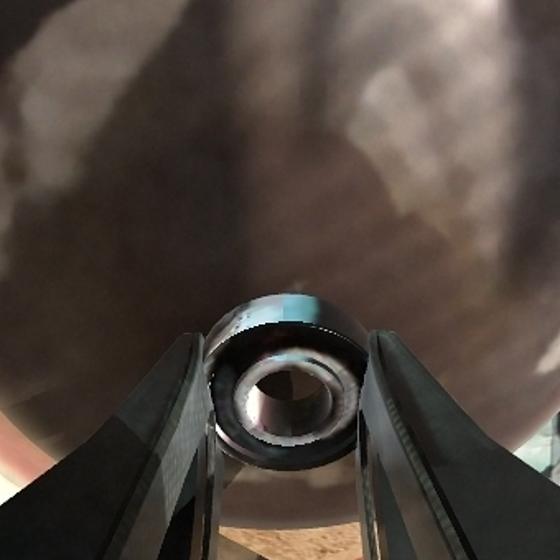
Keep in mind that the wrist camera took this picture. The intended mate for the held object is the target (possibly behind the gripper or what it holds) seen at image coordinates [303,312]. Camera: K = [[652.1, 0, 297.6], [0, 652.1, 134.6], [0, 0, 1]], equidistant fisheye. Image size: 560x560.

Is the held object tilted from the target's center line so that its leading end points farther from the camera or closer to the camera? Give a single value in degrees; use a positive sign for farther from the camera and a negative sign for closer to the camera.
4
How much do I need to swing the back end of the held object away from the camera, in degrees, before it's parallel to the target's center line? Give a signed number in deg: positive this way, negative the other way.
4
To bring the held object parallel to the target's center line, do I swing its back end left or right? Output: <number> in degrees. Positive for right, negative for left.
1
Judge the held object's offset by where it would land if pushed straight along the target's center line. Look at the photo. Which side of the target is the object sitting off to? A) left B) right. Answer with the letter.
A
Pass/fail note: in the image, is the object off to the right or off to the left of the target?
Off to the left
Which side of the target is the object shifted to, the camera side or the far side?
The camera side, 1.2 mm.
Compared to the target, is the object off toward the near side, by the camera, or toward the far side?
Toward the near side, 1.2 mm.
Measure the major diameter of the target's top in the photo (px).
409
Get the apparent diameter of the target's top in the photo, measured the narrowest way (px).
350
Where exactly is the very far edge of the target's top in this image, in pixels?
(316, 459)
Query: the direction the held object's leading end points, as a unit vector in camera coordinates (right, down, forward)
[-0.03, -0.23, 0.97]
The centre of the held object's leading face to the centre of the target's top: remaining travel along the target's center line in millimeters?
18.3 mm
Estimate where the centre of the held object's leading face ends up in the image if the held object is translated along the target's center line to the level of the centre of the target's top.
(283, 309)
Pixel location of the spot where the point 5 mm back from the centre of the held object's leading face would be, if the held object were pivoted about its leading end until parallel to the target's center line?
(289, 390)
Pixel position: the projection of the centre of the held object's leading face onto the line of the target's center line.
(310, 373)
